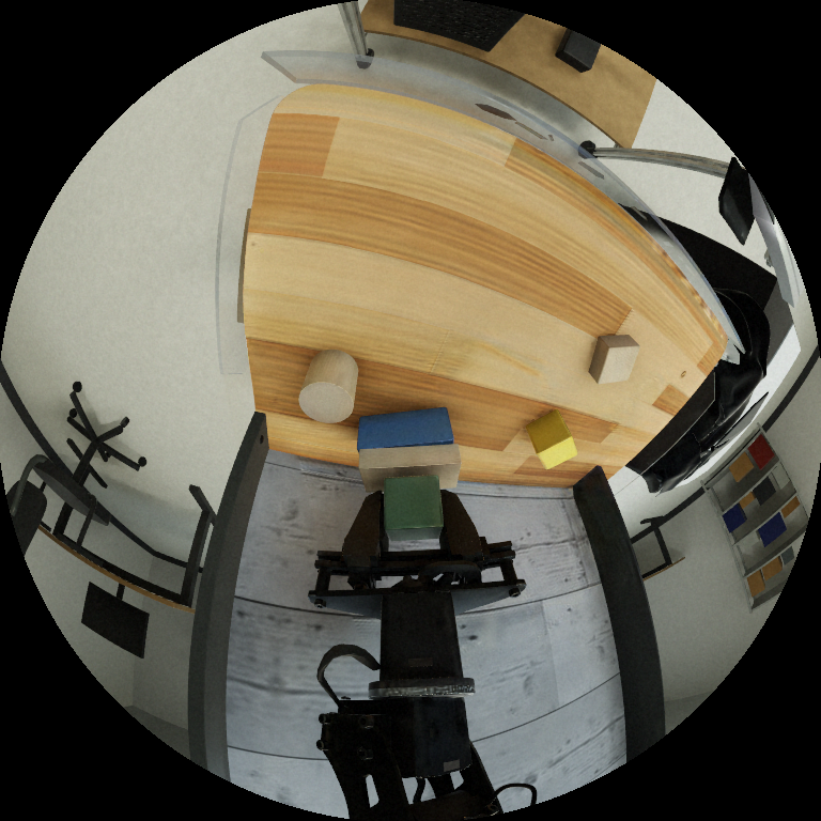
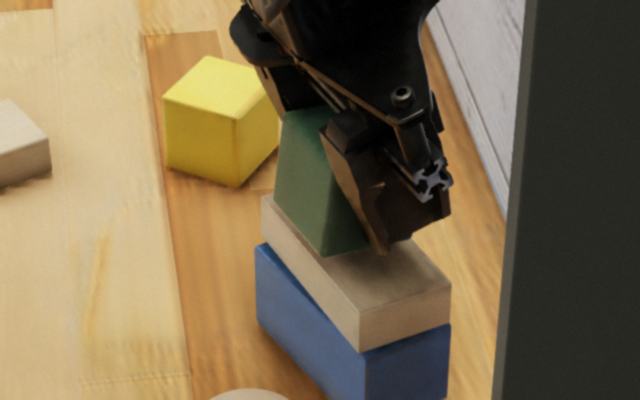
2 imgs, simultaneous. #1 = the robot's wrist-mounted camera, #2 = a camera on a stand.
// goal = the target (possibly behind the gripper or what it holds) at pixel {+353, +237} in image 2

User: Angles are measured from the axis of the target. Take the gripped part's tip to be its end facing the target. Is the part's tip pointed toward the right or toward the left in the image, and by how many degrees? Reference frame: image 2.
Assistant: Toward the left, 6°

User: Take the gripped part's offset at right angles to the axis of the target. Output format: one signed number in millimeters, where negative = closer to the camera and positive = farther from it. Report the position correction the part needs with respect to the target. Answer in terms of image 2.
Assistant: 2

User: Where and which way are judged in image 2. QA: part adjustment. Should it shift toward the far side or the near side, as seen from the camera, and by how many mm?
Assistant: Far side, 2 mm

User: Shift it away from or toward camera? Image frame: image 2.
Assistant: Away

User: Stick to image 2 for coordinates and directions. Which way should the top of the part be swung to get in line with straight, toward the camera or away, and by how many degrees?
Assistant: Toward the camera, 3°

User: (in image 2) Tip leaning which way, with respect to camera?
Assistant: Toward the camera.

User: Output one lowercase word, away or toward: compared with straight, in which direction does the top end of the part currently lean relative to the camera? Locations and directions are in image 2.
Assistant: away

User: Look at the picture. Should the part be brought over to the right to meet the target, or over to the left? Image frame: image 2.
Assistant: right

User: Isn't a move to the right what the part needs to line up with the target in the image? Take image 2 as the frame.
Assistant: Yes
